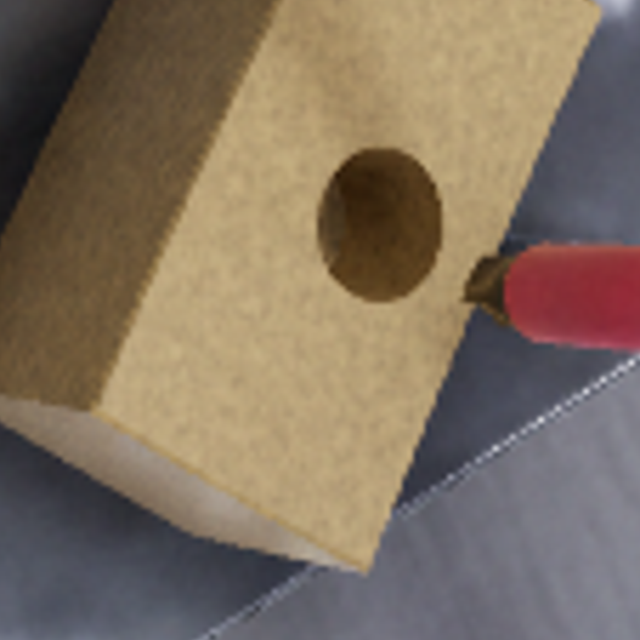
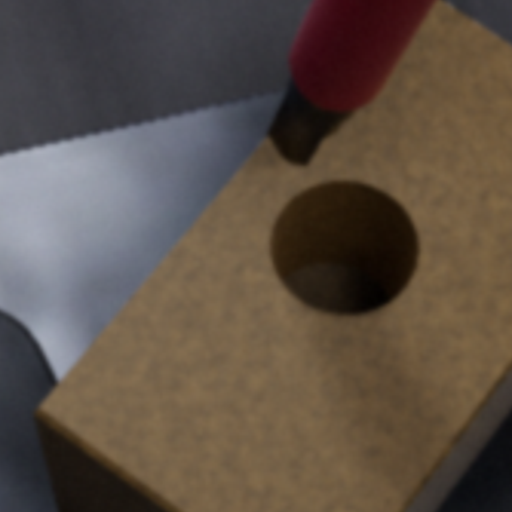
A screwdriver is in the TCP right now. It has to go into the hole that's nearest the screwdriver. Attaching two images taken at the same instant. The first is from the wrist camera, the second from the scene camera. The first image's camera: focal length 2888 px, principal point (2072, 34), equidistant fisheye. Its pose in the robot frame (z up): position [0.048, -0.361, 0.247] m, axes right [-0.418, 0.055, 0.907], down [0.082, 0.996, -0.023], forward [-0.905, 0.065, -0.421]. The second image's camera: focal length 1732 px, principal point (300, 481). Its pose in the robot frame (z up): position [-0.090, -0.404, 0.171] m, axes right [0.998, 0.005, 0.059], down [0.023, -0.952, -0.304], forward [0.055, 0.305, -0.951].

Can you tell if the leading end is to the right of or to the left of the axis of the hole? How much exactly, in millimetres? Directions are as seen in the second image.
Left, 5.7 mm

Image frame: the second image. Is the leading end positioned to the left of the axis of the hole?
Yes

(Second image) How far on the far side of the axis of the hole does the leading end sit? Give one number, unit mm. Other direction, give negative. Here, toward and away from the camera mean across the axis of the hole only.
5.0

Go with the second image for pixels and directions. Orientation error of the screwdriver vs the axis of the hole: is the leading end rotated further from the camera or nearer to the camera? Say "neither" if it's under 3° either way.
neither

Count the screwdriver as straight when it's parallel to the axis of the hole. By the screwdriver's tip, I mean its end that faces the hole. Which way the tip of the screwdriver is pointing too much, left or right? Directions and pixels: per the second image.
It points too much to the left.

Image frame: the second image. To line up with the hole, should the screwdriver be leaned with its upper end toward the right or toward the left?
Its upper end should be leaned toward the left.
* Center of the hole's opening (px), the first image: (381, 224)
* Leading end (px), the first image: (469, 289)
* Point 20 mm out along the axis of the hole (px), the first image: (513, 230)
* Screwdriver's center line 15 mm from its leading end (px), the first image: (541, 294)
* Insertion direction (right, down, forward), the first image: [-0.91, 0.02, 0.42]
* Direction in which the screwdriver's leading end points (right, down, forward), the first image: [-0.81, 0.05, 0.58]
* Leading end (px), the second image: (289, 156)
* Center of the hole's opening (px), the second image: (344, 247)
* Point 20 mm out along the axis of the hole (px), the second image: (367, 130)
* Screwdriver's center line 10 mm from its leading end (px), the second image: (319, 100)
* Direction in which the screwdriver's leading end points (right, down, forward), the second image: [-0.24, 0.26, 0.94]
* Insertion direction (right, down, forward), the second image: [-0.06, 0.30, 0.95]
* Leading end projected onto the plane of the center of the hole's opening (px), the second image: (286, 184)
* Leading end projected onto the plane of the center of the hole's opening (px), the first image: (437, 287)

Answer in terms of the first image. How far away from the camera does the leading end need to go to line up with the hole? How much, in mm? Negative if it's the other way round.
-6.0

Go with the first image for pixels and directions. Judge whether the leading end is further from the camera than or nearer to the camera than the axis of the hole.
Further
